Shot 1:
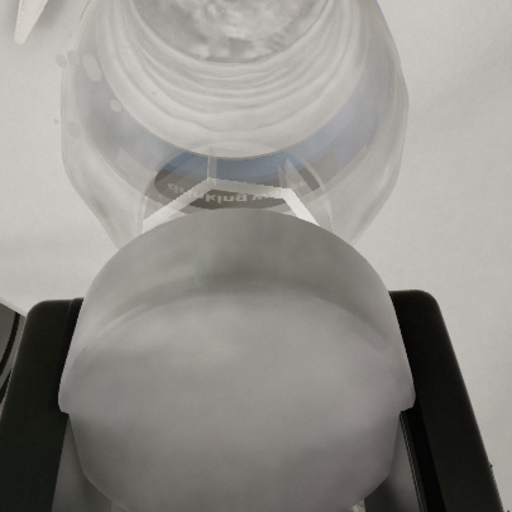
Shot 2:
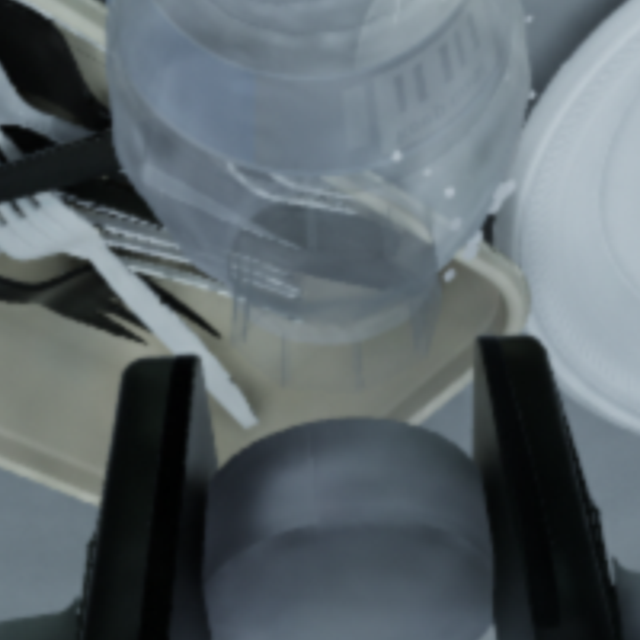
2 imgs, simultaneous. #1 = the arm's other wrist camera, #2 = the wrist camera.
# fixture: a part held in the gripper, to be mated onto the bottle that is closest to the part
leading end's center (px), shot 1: (237, 343)
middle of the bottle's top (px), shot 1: (235, 267)
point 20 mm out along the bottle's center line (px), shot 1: (235, 379)
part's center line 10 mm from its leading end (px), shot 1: (236, 417)
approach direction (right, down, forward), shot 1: [0.08, -0.51, 0.86]
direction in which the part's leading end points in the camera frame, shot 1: [0.08, -0.51, 0.86]
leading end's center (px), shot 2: (344, 507)
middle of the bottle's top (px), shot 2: (335, 324)
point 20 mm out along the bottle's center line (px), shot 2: (344, 467)
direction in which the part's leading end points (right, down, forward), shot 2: [-0.11, -0.63, 0.77]
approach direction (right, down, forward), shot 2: [-0.11, -0.62, 0.78]
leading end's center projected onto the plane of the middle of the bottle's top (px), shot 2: (334, 356)
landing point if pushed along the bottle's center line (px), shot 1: (236, 229)
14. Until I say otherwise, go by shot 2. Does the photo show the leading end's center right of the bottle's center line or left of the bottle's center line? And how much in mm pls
left, 0.3 mm
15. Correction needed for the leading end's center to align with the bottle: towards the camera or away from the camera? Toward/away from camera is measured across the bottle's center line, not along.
towards
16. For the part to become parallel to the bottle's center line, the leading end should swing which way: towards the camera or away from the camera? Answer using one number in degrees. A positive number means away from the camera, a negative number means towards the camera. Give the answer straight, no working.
0.4
